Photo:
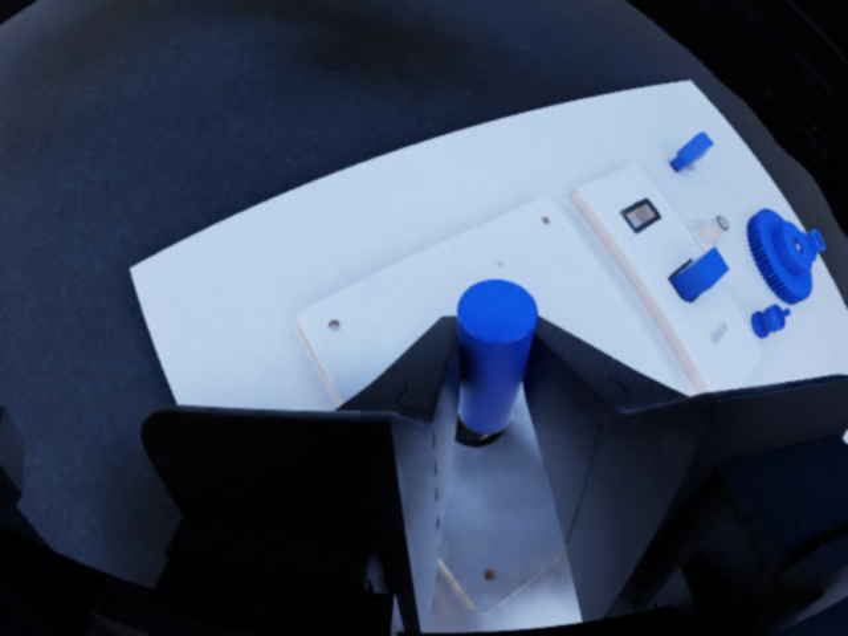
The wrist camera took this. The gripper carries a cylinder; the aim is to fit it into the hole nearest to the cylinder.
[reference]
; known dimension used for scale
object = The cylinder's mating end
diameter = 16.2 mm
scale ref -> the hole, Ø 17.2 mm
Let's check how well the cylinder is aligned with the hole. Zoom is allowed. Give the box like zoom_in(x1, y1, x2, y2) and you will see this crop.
zoom_in(420, 250, 670, 500)
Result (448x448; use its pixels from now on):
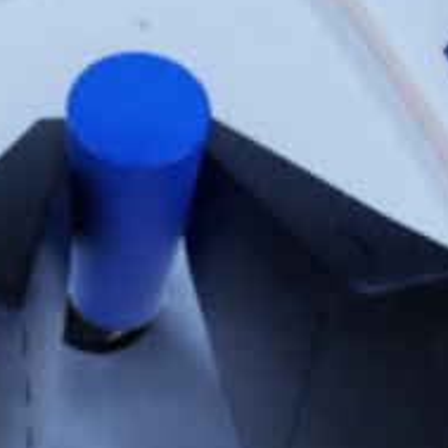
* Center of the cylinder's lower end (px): (117, 287)
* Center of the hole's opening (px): (98, 291)
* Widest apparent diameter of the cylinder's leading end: 97 px
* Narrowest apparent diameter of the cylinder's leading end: 88 px
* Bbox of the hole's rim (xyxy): [50, 241, 145, 340]
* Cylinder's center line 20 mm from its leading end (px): (124, 231)
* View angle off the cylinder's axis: 24°
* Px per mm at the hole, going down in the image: 5.8
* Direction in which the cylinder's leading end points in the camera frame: [0.08, 0.59, 0.80]
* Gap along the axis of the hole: 5 mm
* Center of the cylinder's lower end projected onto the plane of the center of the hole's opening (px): (108, 291)
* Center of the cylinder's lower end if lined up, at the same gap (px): (107, 287)
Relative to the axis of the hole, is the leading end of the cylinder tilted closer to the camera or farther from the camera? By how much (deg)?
8° farther
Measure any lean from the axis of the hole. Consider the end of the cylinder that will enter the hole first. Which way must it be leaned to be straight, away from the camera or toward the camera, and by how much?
Toward the camera, 8°
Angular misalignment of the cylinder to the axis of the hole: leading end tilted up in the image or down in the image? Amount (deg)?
21° down
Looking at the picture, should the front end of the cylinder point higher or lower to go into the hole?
higher
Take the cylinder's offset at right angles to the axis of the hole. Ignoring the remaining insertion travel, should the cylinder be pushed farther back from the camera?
No.
